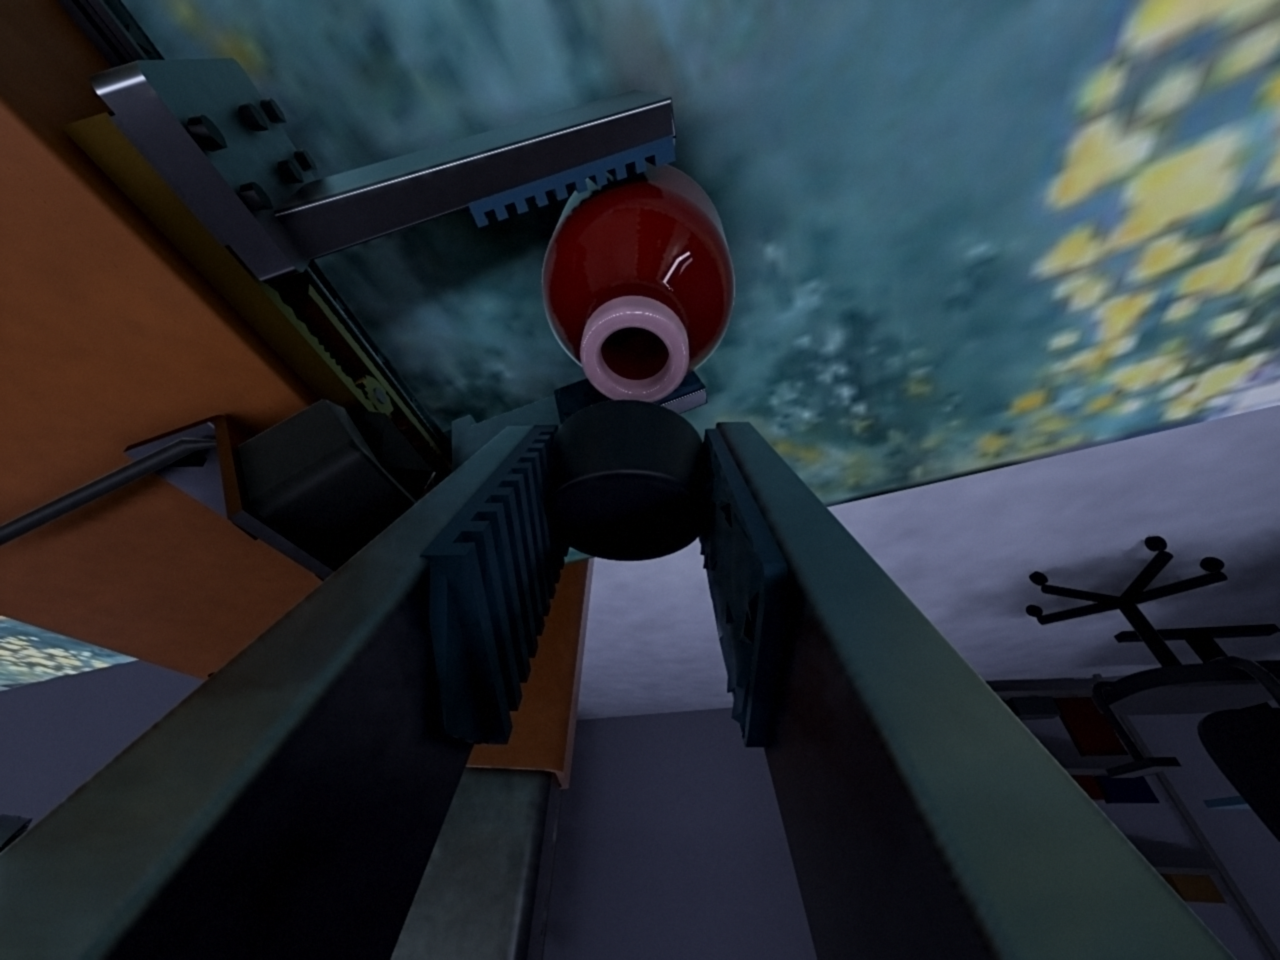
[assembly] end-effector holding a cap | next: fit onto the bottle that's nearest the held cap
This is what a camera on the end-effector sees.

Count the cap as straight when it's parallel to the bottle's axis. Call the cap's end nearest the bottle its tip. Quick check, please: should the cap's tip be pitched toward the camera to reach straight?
No
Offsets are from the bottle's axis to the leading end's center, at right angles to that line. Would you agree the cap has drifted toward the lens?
No
